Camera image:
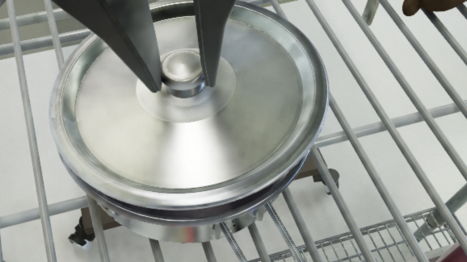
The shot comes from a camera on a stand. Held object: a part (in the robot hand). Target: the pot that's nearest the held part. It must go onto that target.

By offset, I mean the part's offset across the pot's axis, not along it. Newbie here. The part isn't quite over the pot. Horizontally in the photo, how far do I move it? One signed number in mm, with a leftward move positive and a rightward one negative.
+1.1 mm
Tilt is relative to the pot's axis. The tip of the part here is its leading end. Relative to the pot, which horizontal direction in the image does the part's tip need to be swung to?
Left
